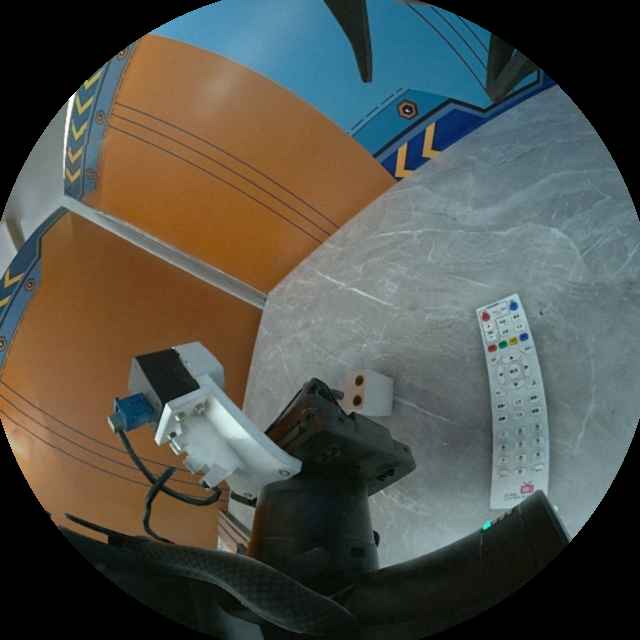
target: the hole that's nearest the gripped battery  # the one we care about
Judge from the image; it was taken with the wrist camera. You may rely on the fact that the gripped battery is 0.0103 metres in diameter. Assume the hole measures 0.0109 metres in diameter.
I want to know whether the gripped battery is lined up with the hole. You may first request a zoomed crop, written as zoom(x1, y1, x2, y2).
zoom(280, 360, 380, 460)
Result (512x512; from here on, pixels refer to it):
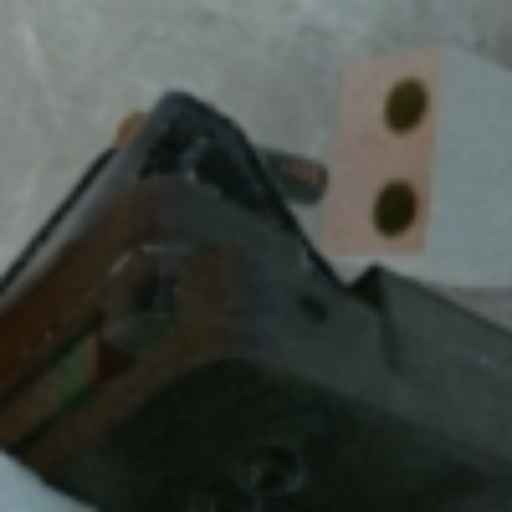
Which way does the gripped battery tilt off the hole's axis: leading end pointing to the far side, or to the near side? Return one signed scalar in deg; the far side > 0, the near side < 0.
4
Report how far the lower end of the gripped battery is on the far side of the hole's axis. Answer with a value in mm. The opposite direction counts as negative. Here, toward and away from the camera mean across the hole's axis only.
0
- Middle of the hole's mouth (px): [394, 208]
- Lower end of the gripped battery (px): [310, 183]
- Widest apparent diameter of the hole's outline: 54 px
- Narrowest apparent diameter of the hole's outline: 39 px
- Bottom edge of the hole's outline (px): [387, 234]
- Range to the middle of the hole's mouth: 24.2 cm
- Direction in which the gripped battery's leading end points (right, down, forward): [0.73, 0.37, 0.57]
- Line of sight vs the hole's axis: 44°
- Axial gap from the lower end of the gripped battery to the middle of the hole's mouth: 24 mm
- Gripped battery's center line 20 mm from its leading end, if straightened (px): [230, 159]
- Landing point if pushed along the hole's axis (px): [394, 206]
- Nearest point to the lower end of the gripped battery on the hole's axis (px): [310, 185]
